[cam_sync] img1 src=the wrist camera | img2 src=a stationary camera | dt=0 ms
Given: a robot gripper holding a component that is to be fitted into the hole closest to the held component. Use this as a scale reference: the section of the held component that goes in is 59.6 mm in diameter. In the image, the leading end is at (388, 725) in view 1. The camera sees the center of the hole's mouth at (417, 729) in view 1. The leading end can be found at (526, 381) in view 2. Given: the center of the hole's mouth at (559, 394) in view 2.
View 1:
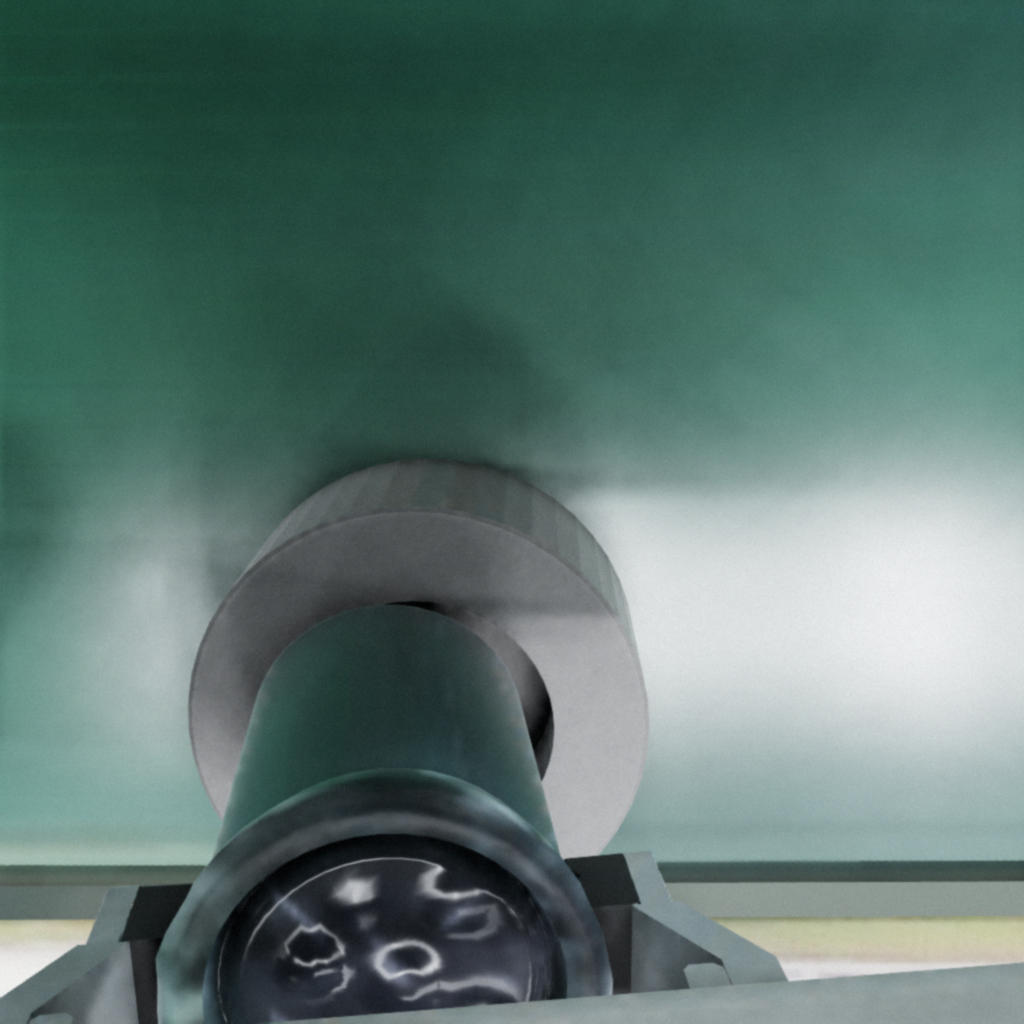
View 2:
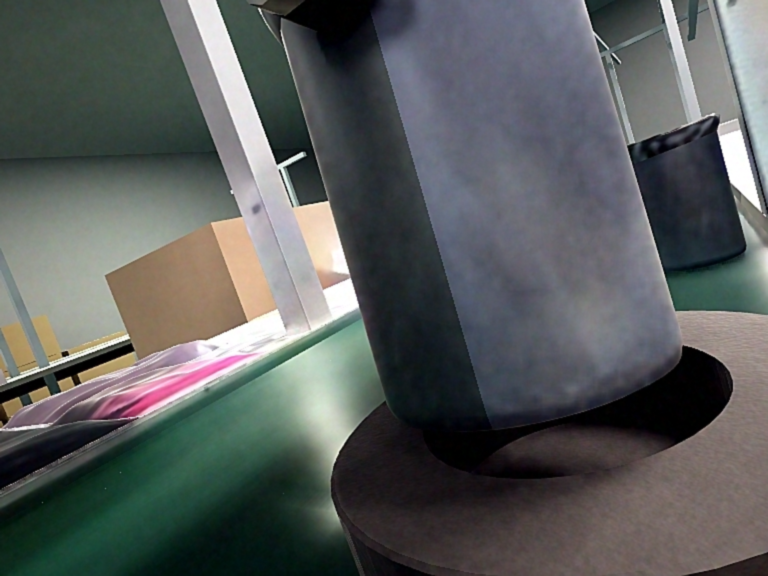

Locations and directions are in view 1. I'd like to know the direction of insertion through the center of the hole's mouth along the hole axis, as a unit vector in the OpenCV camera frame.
[0.02, -0.27, 0.96]

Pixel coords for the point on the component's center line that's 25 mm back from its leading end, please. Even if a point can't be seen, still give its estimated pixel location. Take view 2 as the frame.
(494, 268)

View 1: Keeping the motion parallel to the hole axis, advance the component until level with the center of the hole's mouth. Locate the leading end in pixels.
(391, 714)

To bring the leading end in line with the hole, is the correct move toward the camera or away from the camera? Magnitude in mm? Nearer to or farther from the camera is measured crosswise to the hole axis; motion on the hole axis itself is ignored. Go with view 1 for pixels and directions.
Away, 2.3 mm

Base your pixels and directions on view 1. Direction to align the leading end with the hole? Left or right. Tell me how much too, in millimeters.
Right, 6.6 mm

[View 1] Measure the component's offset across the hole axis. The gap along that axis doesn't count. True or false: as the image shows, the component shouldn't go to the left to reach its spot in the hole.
True

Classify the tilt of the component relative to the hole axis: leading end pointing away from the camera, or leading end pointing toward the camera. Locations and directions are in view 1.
Away

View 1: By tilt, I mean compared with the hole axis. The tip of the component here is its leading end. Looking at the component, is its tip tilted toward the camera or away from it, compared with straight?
away

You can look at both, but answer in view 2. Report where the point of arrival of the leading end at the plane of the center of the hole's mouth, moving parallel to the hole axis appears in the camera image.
(535, 408)

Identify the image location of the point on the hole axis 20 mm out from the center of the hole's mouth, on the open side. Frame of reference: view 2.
(532, 308)

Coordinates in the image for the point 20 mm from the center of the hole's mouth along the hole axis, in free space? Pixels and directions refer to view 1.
(408, 771)

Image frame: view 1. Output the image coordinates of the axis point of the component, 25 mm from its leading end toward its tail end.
(388, 777)

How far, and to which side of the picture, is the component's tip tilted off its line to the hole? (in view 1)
6.2° to the left

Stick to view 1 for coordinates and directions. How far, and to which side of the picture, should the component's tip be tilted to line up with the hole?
6.2° to the right

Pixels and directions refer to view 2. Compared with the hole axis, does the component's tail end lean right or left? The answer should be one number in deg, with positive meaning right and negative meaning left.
1.2
